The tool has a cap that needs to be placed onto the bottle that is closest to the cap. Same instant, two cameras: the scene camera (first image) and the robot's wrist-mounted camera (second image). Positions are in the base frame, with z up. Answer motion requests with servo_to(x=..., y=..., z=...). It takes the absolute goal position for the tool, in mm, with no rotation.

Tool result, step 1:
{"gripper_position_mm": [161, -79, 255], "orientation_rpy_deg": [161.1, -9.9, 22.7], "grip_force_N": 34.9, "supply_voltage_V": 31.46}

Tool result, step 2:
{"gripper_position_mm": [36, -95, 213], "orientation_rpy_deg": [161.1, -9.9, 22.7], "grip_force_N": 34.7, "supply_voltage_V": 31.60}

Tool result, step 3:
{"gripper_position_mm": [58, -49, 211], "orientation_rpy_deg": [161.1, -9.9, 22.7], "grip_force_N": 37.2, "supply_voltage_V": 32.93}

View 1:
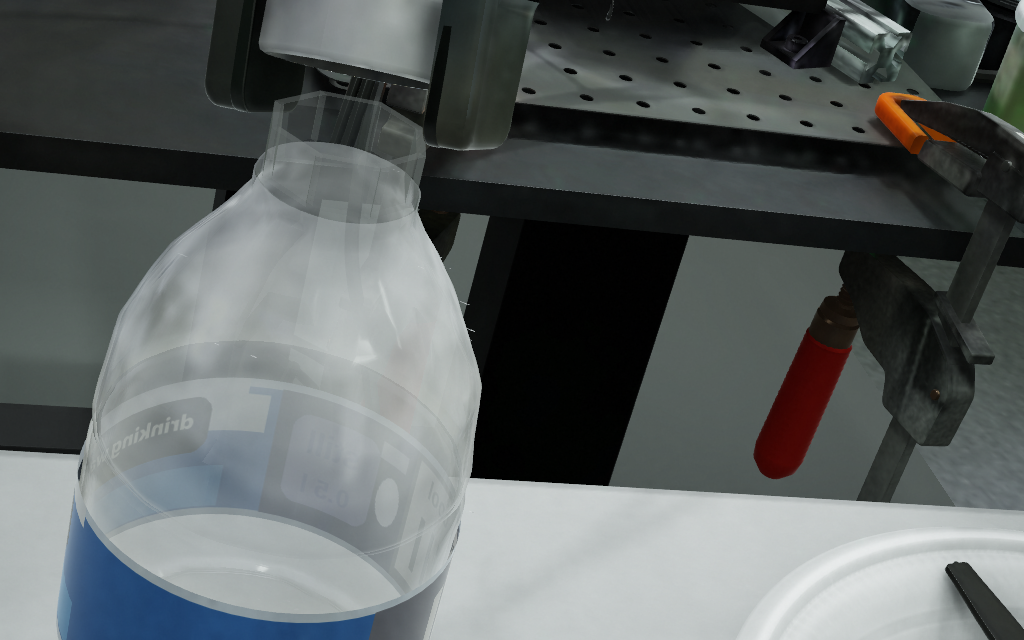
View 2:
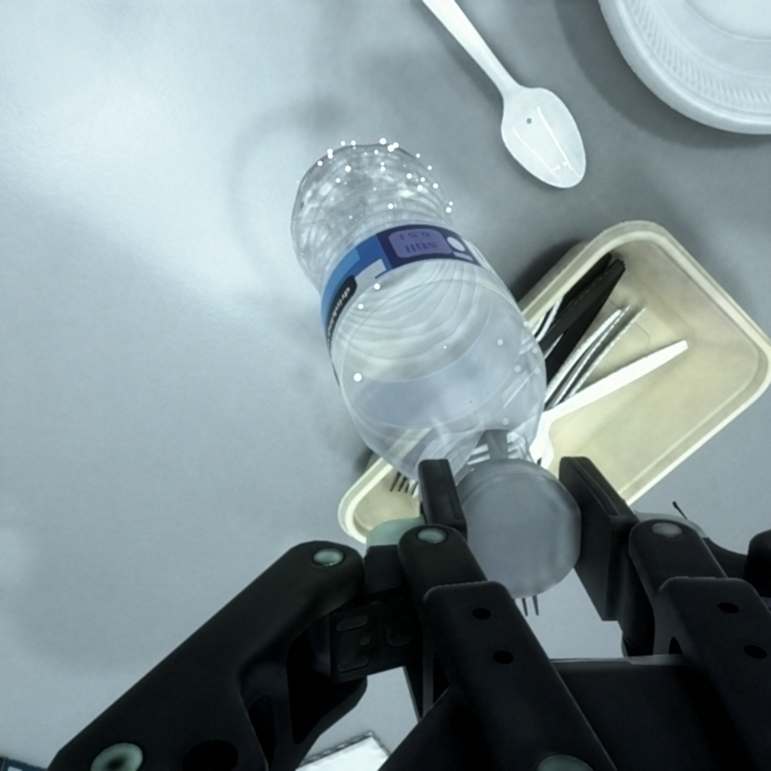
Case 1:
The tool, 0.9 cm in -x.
servo_to(x=49, y=-49, z=211)
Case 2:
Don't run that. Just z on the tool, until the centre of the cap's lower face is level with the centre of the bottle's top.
servo_to(x=58, y=-49, z=202)
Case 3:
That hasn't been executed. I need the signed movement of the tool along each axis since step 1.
[-103, 30, -44]
